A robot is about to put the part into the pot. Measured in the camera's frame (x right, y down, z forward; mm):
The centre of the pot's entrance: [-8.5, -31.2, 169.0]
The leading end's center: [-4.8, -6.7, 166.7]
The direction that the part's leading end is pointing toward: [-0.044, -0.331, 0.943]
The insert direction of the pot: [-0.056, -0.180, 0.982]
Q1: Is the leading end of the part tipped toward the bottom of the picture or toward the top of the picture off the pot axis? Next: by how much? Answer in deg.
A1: 9 degrees up

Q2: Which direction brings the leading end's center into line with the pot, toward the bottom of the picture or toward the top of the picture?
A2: Up

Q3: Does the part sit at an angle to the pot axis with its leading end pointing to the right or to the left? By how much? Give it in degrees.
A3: 1 degree right

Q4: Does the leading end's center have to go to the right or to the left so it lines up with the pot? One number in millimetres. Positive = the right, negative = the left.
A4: -3.4
